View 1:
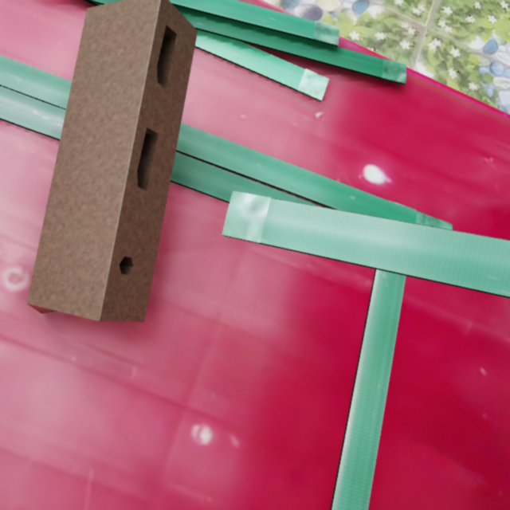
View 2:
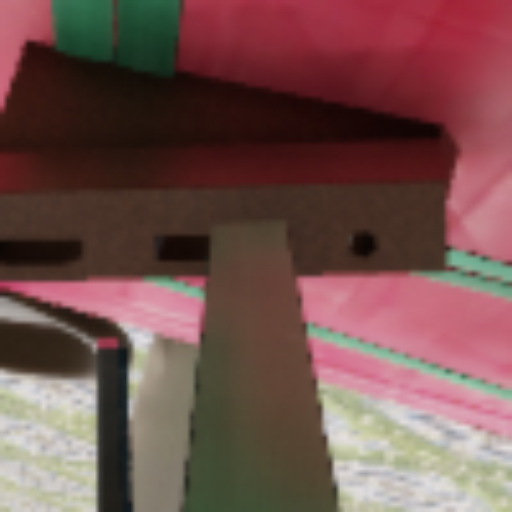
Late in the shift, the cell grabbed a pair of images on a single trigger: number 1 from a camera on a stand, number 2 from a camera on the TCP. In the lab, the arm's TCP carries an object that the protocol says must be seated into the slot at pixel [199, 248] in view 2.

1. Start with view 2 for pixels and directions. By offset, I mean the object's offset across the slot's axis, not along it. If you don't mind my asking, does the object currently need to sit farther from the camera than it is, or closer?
farther

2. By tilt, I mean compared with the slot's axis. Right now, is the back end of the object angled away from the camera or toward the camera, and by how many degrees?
Toward the camera, 9 degrees

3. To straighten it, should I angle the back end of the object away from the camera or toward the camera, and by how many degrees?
Away from the camera, 9 degrees

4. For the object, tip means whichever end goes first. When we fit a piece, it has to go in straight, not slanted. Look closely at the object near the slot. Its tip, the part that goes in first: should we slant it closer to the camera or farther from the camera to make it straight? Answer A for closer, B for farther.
A

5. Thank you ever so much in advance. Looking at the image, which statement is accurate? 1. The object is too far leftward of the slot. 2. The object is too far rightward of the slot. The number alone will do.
2

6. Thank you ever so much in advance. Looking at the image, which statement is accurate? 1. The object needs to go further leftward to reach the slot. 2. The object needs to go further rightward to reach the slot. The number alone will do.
1

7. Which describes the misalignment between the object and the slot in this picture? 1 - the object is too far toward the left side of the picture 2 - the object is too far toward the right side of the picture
2

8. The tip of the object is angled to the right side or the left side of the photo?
It is angled to the left side.
